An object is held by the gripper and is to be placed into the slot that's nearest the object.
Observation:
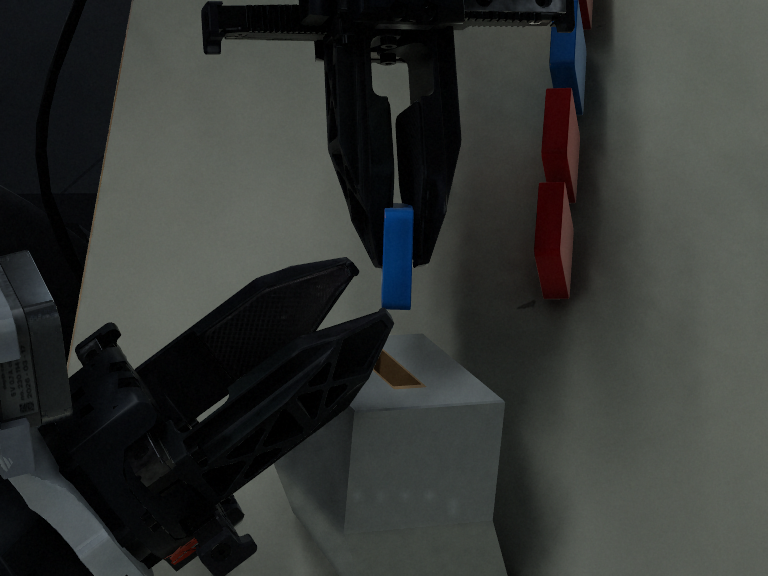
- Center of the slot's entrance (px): x=387, y=367
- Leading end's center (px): x=395, y=305
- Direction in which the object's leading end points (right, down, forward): [-0.03, 0.99, 0.11]
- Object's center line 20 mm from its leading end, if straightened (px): x=400, y=246
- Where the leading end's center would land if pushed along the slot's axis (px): x=389, y=370
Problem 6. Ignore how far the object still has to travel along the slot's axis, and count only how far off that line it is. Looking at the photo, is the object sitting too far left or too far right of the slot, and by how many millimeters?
Too far right, 1 mm
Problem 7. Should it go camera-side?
No.
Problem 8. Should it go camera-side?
No.
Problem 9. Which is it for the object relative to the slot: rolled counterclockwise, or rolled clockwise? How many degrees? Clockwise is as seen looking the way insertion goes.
23° clockwise
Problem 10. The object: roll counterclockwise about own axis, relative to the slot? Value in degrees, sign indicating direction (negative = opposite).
-23
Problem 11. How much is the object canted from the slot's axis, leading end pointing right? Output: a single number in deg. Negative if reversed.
3
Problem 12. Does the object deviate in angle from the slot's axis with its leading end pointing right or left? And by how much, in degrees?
3° right
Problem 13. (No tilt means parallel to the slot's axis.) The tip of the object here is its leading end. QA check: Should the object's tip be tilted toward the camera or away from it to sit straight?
The tip should be tilted 12° away from the camera.
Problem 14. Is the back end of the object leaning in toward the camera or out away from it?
away
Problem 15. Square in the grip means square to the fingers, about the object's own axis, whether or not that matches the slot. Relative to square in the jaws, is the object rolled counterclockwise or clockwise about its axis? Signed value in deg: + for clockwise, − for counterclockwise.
14
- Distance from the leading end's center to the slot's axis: 2 mm
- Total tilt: 12°
